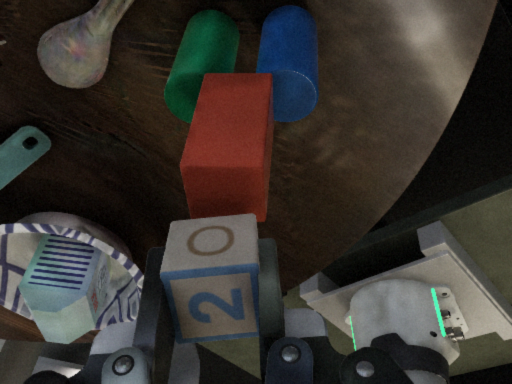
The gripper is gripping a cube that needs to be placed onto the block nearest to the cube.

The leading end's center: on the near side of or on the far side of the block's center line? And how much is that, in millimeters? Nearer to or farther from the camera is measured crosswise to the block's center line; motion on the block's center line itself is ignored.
16 mm to the far side
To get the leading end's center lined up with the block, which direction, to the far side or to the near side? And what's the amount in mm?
16 mm to the near side
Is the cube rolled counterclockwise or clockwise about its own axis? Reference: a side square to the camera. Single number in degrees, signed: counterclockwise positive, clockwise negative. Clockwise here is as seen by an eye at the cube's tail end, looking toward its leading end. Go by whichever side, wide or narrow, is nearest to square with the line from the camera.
10
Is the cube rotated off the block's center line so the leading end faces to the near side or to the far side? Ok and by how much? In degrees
18° to the far side
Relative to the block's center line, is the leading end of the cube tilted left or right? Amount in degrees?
4° left
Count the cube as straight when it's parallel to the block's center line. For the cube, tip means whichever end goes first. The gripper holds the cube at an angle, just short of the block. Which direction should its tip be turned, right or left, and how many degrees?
Right, 4 degrees
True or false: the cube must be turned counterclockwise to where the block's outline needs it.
False
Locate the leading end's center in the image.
(218, 250)
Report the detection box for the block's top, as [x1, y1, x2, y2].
[178, 165, 266, 223]
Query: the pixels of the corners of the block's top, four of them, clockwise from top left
(178, 165), (263, 166), (266, 223), (190, 221)
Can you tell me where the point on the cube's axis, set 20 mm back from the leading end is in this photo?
(216, 285)
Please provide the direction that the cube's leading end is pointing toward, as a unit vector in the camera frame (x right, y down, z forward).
[-0.04, -0.48, 0.88]
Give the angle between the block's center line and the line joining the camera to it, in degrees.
47
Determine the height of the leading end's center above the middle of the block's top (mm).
13
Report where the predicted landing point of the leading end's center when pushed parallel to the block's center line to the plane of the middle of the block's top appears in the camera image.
(222, 223)
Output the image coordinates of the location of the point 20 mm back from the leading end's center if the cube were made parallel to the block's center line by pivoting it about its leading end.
(210, 297)
